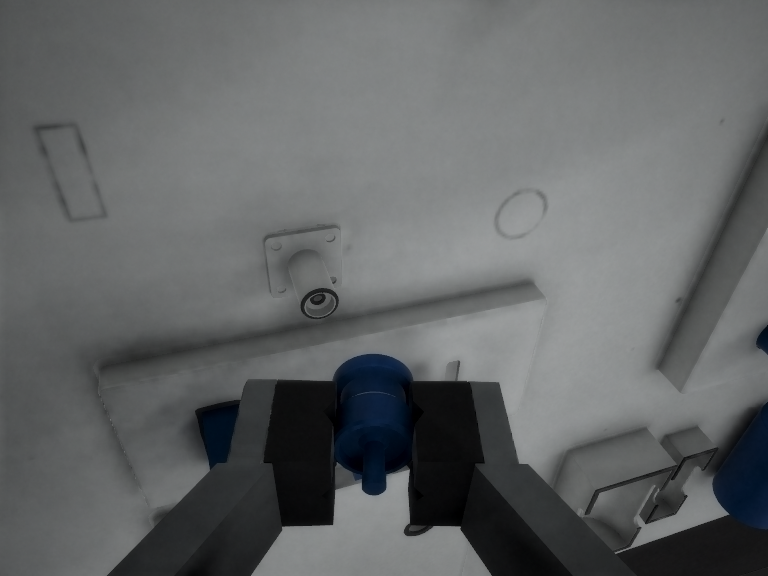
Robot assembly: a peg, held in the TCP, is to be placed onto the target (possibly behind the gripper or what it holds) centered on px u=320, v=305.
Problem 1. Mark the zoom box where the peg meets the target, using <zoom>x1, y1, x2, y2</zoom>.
<zoom>200, 230, 530, 560</zoom>
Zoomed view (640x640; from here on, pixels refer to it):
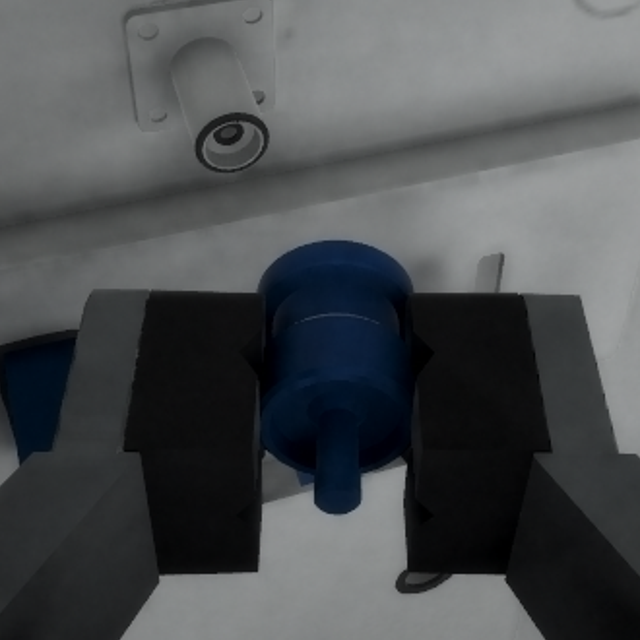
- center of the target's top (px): [233, 146]
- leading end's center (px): [335, 296]
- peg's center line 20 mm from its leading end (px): [336, 477]
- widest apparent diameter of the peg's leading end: 158 px
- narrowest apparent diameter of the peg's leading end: 115 px
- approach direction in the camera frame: [-0.31, -0.60, 0.74]
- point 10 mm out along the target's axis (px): [254, 206]
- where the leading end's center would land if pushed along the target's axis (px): [265, 123]
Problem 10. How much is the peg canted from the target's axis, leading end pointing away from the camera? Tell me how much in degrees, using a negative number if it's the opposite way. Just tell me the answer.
8
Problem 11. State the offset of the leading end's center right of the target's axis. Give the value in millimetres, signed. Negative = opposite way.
4.2
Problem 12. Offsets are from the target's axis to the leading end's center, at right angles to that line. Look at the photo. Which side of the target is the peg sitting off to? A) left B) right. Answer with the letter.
B
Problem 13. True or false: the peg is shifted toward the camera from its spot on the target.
True
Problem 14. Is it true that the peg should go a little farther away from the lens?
Yes
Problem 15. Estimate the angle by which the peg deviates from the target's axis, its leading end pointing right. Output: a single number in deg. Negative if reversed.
15
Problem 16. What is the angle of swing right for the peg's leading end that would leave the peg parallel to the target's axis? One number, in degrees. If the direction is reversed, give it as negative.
-15
